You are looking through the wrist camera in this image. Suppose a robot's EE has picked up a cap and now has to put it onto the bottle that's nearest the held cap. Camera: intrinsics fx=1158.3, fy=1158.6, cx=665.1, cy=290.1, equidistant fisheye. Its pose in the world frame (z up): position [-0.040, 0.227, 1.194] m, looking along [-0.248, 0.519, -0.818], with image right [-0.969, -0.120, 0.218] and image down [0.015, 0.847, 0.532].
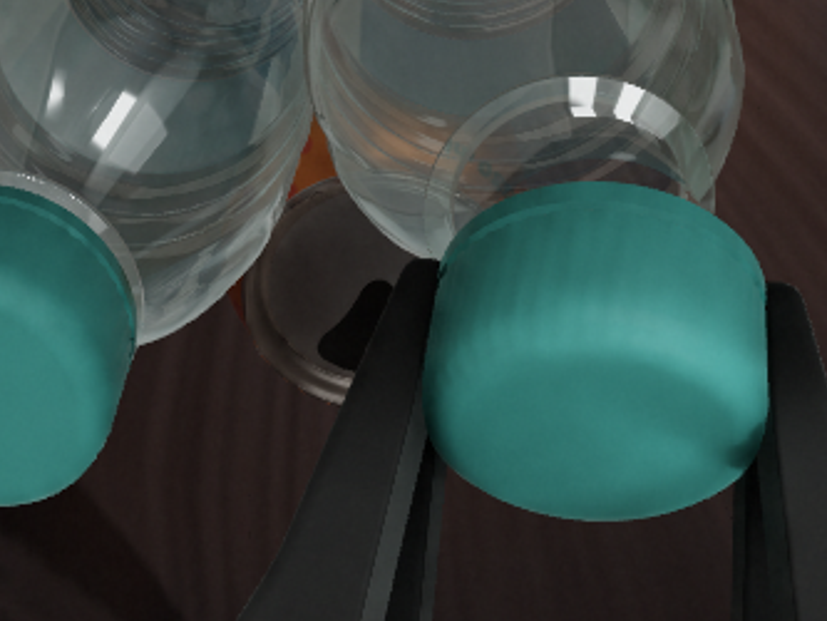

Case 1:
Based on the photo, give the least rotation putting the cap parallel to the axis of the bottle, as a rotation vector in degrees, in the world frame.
[18, -11, 0]

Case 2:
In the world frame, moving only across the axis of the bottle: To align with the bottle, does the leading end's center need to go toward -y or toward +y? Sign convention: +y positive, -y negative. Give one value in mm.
0

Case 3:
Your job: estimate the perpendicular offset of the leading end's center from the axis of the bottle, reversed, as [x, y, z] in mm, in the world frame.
[0.1, 0.4, 0.0]

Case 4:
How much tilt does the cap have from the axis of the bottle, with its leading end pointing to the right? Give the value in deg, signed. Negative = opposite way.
16

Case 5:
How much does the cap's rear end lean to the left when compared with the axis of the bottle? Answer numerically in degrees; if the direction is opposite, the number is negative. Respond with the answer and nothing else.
16

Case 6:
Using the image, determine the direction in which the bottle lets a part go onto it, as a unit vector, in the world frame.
[0.00, 0.00, -1.00]

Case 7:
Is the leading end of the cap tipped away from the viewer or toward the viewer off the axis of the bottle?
Toward

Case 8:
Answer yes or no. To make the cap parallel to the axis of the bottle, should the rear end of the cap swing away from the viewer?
No

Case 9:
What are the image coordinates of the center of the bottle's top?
(572, 216)

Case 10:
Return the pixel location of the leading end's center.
(601, 298)

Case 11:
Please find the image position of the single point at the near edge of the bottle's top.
(531, 84)

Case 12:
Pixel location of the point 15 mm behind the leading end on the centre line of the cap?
(593, 428)

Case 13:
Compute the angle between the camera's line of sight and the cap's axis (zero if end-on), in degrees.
50 degrees

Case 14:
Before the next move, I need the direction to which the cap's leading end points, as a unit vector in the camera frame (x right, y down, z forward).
[0.01, -0.76, 0.65]

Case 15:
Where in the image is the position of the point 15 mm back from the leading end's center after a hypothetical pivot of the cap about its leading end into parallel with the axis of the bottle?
(631, 393)

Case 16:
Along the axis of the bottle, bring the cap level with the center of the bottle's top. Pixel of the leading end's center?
(573, 212)

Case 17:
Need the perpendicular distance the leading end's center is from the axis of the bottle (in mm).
0 mm
